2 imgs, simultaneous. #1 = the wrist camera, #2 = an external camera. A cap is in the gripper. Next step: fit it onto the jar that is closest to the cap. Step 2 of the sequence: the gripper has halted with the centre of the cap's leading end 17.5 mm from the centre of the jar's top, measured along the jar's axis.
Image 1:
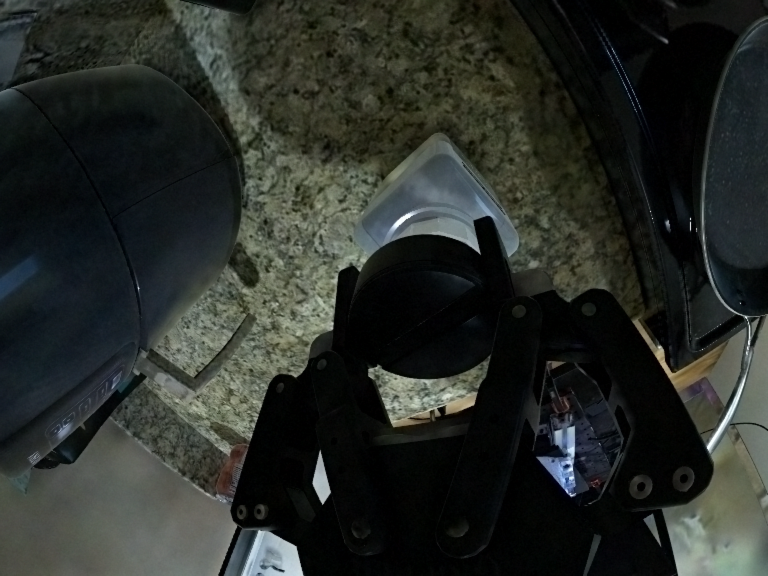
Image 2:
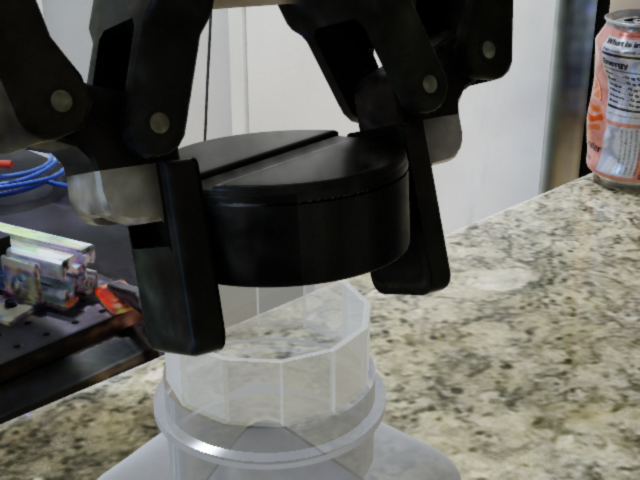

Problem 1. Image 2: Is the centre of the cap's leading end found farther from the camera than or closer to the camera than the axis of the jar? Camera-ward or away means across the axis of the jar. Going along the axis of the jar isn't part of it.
closer

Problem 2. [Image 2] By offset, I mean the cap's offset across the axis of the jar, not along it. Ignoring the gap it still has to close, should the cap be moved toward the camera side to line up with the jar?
No

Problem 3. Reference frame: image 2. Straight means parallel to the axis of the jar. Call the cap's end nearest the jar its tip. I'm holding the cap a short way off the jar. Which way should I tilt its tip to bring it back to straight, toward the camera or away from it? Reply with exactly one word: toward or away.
away

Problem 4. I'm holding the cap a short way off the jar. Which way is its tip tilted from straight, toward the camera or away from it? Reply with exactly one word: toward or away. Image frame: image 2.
toward

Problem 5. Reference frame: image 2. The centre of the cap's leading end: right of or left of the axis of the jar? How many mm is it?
right, 4.5 mm

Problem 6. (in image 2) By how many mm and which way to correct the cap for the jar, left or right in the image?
4.5 mm left

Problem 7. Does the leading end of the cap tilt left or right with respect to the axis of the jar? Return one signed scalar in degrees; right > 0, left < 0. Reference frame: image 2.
2.4

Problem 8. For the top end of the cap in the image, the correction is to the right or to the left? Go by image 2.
right
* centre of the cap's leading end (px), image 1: [426, 294]
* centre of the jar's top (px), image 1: [436, 282]
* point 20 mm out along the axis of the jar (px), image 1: [436, 309]
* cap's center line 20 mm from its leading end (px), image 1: [425, 332]
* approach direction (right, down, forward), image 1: [0.14, -0.51, 0.85]
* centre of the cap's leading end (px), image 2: [286, 246]
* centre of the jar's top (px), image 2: [267, 310]
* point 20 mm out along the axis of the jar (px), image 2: [265, 228]
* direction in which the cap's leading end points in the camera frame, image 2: [0.05, 0.95, 0.30]
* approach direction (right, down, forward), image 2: [0.00, 0.92, 0.40]
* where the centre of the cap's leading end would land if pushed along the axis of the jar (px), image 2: [287, 318]
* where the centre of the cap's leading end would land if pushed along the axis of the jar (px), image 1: [427, 272]

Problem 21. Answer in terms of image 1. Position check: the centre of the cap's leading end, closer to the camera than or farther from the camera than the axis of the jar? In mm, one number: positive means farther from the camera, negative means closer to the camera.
-4.7

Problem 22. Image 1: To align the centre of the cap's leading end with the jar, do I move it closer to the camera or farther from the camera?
farther

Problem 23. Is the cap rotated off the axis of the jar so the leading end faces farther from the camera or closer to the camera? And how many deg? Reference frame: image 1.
closer, 6.8°

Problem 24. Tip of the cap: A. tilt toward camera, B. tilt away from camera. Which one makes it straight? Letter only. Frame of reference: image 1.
B
